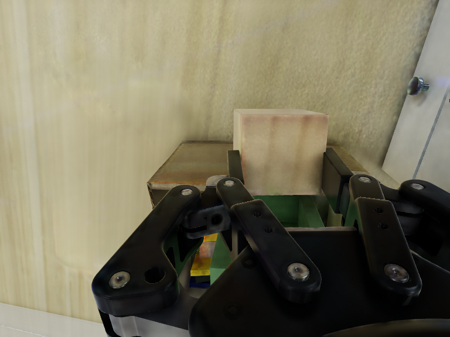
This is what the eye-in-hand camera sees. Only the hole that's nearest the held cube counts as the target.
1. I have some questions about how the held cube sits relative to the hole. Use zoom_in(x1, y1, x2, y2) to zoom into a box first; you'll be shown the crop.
zoom_in(180, 80, 400, 300)
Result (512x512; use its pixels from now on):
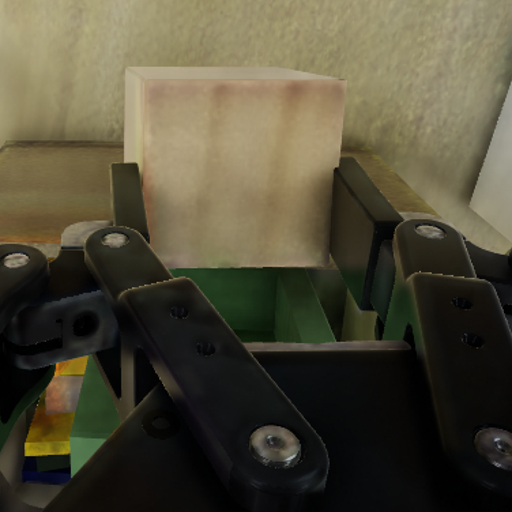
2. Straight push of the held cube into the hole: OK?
No. Swing the held cube's tail end 4.7° toward the camera, pivoting on its leading end. Twist it 9.3° clockwise, as seen from its tail end. Move the held cube 11.7 mm away from the camera. Then push it straight in.
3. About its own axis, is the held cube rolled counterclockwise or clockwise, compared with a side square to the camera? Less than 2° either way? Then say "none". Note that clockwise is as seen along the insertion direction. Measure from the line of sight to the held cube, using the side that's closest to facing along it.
counterclockwise
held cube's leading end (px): [213, 236]
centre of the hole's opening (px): [211, 304]
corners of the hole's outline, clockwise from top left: [138, 266], [278, 271], [305, 353], [127, 345]
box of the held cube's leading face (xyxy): [123, 211, 330, 270]
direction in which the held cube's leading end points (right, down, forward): [0.00, 0.97, 0.26]
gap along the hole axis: 27.7 mm
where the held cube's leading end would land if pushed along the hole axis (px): [210, 322]
